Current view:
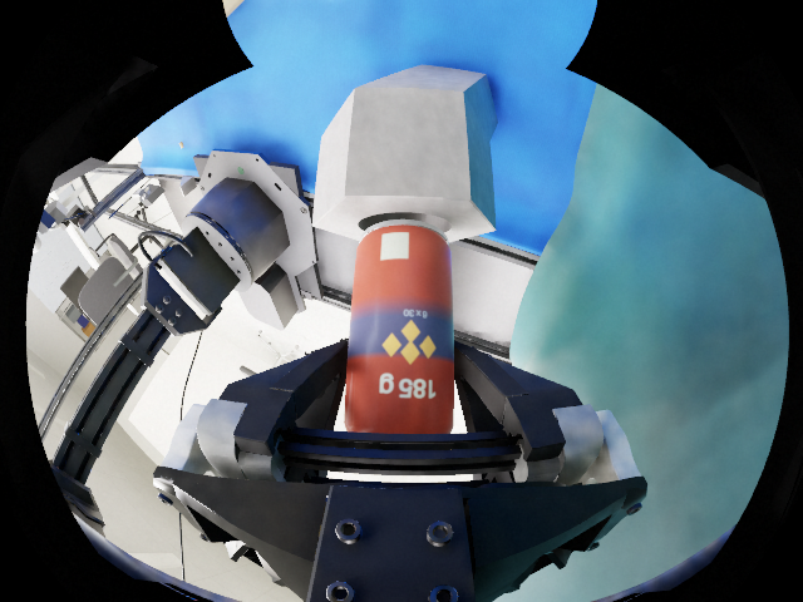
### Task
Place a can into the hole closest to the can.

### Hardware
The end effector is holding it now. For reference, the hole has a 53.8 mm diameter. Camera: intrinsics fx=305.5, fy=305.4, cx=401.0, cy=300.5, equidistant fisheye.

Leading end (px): [404, 244]
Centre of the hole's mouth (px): [404, 226]
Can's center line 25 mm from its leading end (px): [402, 284]
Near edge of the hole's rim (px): [405, 212]
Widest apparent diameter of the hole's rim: 94 px
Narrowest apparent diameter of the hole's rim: 25 px
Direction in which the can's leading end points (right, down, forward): [0.03, -0.94, 0.33]
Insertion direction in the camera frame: [0.02, -1.00, 0.03]
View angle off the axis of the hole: 74°
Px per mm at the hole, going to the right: 1.7
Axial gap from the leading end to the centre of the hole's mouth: 10.5 mm
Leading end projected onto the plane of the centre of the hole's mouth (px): [404, 226]
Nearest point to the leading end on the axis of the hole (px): [404, 244]
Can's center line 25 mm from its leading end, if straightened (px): [403, 288]
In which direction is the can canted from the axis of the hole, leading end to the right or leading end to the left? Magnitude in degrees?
Right, 1°
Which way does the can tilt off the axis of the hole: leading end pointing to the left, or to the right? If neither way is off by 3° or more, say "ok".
ok
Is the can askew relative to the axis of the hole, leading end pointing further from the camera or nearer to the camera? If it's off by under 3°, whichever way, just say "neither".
Further
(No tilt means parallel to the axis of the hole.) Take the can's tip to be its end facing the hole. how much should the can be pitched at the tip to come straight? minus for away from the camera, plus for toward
+18°
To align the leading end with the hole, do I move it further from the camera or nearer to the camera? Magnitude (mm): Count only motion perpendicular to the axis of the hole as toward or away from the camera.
Hard to tell from this view: probably between 4.0 mm nearer and 8.0 mm further. I'd look again from closer, or from another side.
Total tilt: 18°
